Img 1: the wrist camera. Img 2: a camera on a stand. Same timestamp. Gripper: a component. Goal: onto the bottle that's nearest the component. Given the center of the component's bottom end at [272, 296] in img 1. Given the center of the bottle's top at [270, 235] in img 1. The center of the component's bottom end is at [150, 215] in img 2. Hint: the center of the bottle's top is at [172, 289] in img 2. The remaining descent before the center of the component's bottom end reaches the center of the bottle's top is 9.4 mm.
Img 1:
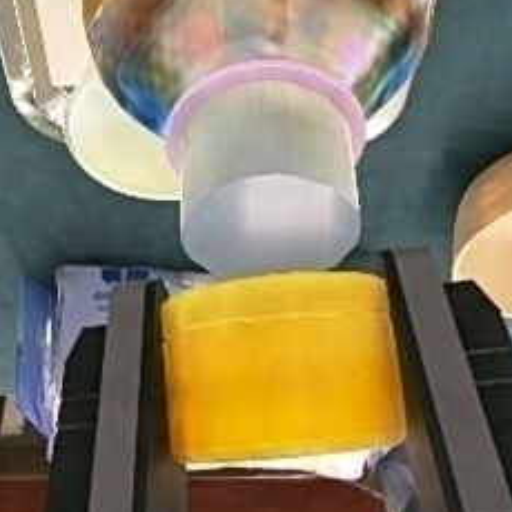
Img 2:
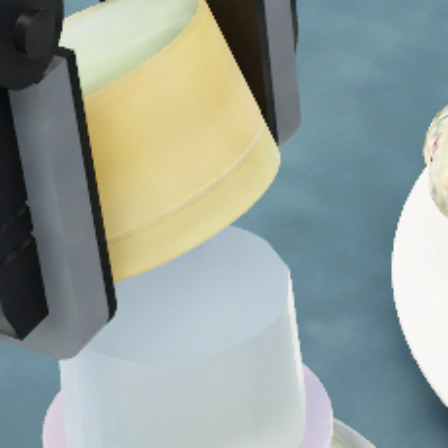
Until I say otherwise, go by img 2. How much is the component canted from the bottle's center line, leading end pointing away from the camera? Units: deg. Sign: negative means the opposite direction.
-14
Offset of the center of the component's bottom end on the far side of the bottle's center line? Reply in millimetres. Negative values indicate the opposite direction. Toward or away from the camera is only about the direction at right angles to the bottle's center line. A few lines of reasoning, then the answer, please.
Img 2: leading end at [150, 215], bottle at [172, 289]
Img 1: leading end at [272, 296], bottle at [270, 235]
Let g be the gap along the axis, d the offset away from img 2's camera, and s the offset to the right in img 2
s ≈ -1.4 mm
In img 2 it looks 8.5 mm out along the axis: 0.81 g + 0.59 d = 8.5
In img 1 it looks -0.3 mm across the axis (right is positive): -0.74 d - 0.67 s = -0.3
Solving: g = 9.3 mm, d = 1.7 mm
Final answer: 1.7
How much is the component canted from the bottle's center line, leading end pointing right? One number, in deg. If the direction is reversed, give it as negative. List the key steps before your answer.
Leading end at [150, 215]
10 mm back along its center line: [112, 139]
If it were straight, that would be at [140, 141]
The difference has a component of 28.4 px left
At about 9.04 px/mm, that's 28.4 / 9.04 = 3.1 mm
Its back end leans asin(3.1 / 10) = 18° that way, so its leading end points right
Final answer: 18
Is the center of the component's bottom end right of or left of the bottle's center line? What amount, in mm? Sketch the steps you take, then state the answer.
Leading end at [150, 215], bottle at [172, 289]
Gap along the axis ≈ 9.4 mm
Pushed straight on, it lands at [159, 282]
Its miss has a component of 11.9 px left
Scale that way ≈ 8.81 px/mm
Offset = 11.9 / 8.81 = 1.4 mm
Final answer: Left, 1.4 mm
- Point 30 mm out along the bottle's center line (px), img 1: [285, 431]
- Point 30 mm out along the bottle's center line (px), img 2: [143, 66]
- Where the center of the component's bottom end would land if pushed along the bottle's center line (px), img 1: [268, 244]
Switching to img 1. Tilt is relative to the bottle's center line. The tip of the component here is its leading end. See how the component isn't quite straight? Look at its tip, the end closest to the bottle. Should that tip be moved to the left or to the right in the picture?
Right
